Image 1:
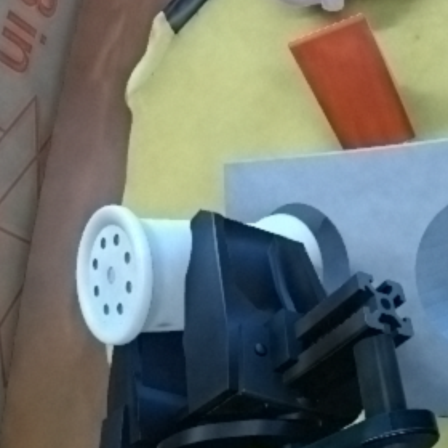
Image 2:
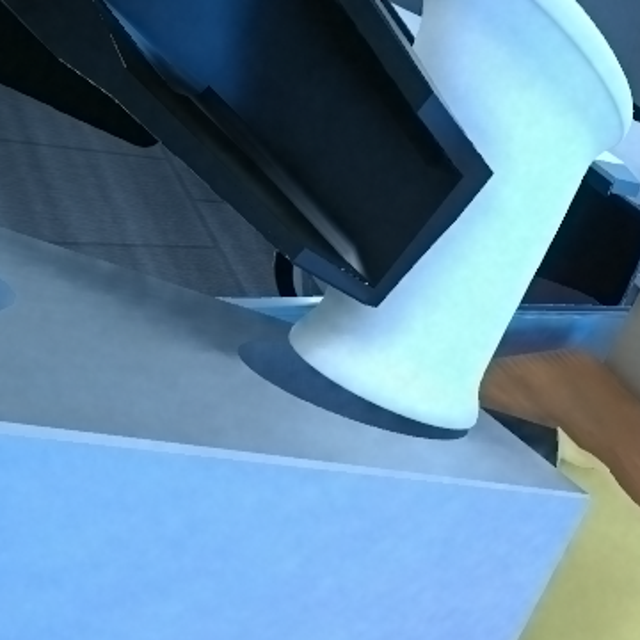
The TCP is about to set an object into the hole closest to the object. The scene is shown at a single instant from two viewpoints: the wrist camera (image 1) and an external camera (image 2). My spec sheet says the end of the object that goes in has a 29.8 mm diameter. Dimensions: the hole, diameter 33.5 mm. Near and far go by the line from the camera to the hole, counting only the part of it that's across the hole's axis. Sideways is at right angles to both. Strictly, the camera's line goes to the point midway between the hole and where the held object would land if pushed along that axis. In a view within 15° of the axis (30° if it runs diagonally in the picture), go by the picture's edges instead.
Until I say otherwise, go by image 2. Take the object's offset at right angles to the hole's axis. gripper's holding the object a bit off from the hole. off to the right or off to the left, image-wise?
to the right
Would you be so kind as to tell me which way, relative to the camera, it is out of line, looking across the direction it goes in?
Away from the camera
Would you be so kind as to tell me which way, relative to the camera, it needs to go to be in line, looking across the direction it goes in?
Toward the camera
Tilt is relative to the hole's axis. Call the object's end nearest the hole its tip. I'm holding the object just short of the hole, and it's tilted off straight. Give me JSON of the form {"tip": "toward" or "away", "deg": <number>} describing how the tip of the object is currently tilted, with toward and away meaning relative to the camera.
{"tip": "away", "deg": 3}
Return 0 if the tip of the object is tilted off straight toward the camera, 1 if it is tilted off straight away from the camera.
1
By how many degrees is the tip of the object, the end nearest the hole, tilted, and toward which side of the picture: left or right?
4° to the left
